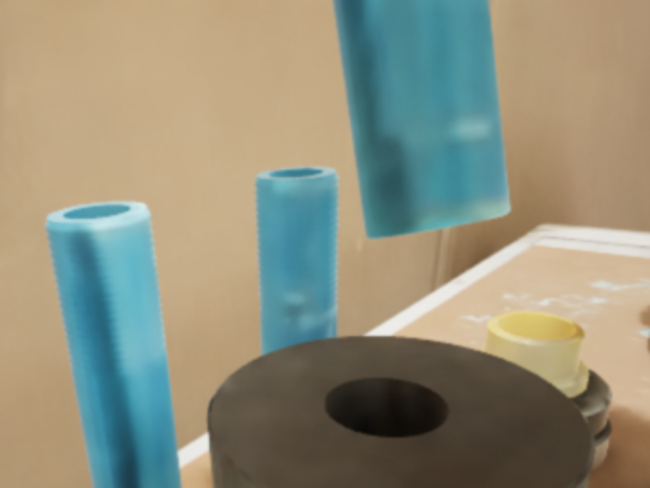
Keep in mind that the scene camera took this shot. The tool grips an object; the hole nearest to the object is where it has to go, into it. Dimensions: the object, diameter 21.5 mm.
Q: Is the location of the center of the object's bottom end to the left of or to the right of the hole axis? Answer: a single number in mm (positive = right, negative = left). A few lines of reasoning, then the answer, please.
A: Lower end at (435, 226), hole at (384, 404)
Gap along the axis ≈ 34.3 mm
Pushed straight in, it lands at (420, 412)
Its miss has a component of 36.4 px right
Scale that way ≈ 5.68 px/mm
Offset = 36.4 / 5.68 = 6.4 mm
Answer: +6.4
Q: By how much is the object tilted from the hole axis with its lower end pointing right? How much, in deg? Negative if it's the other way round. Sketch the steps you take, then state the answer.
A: Lower end at (435, 226)
30 mm back along its center line: (411, 28)
If it were straight, that would be at (452, 14)
The difference has a component of 40.4 px left
At about 7.36 px/mm, that's 40.4 / 7.36 = 5.5 mm
Its upper end leans asin(5.5 / 30) = 11° that way, so its lower end points right
Answer: +11
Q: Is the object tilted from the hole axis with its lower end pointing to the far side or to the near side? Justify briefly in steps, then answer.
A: If it were straight, the object would be seen about 77° from end-on
It's seen about 88° from end-on
Its upper end leans 88 - 77 = 11° to the far side, so its lower end points to the near side
Answer: Near side
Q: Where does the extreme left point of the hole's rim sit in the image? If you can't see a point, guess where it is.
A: (324, 399)
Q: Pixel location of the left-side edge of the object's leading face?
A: (366, 238)
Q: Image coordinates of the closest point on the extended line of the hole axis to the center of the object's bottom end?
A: (393, 224)
